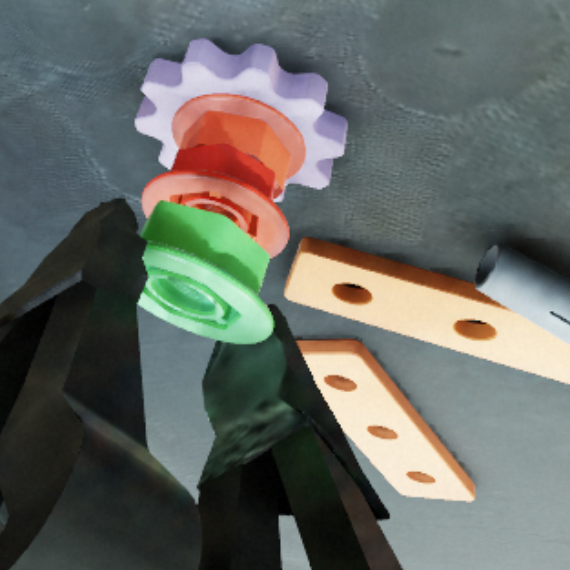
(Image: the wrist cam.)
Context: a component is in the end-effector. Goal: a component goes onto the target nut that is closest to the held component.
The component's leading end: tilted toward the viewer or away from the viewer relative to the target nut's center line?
Toward

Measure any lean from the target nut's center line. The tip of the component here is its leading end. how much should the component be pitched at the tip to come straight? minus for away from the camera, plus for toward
-7°

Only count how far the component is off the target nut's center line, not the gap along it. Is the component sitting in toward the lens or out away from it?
in

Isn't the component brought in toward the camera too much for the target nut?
Yes

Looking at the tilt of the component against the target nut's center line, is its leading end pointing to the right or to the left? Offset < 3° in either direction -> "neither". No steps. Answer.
Right

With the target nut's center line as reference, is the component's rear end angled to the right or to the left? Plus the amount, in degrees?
6° left

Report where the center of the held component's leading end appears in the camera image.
(205, 238)

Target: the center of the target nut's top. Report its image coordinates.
(212, 222)

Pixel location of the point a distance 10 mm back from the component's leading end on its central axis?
(187, 285)

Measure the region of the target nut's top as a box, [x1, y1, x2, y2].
[140, 175, 287, 266]

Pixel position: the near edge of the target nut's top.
(223, 181)

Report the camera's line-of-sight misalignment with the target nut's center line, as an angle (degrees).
59

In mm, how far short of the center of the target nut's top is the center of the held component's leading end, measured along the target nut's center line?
17 mm

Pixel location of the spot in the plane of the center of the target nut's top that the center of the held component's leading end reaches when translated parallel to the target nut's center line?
(224, 169)
